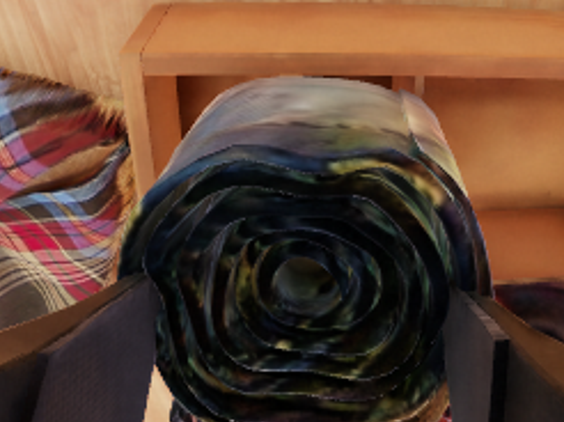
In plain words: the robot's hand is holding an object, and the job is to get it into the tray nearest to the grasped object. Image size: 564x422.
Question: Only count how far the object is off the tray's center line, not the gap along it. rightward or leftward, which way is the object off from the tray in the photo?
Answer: rightward
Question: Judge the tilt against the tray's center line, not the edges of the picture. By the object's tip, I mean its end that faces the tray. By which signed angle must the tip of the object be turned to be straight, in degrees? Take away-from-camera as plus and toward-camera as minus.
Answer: -9°
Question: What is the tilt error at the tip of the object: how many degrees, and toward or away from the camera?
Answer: 9° away from the camera
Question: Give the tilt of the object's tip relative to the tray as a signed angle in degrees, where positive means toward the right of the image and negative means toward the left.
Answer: +4°
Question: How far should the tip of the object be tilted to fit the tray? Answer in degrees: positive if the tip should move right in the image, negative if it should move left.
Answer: -4°
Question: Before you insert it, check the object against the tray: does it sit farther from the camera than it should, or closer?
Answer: Closer
